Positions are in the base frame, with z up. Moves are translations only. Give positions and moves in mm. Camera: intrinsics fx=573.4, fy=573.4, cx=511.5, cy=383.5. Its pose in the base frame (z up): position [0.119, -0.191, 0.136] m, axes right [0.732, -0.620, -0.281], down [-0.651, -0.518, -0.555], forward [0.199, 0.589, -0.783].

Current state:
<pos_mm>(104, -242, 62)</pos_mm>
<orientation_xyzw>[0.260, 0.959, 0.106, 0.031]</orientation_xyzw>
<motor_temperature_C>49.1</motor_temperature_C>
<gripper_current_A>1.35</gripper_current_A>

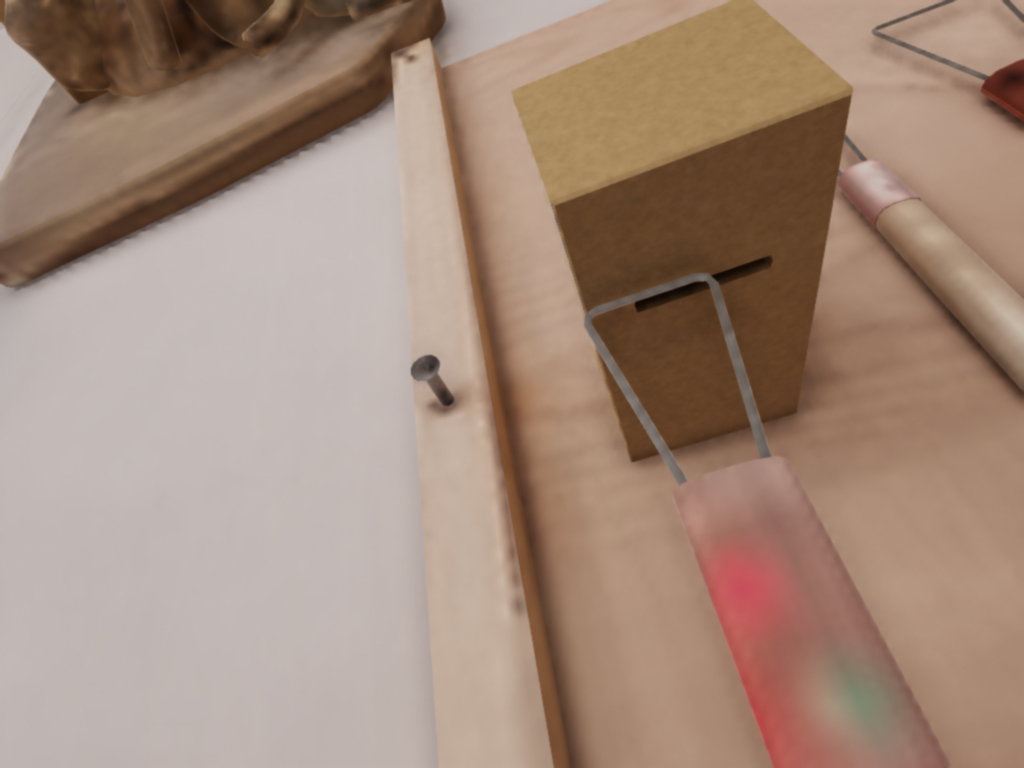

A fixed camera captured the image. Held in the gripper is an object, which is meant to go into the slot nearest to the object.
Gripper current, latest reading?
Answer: 1.35 A
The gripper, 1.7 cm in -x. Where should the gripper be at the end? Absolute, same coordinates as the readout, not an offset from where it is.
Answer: (87, -242, 62)
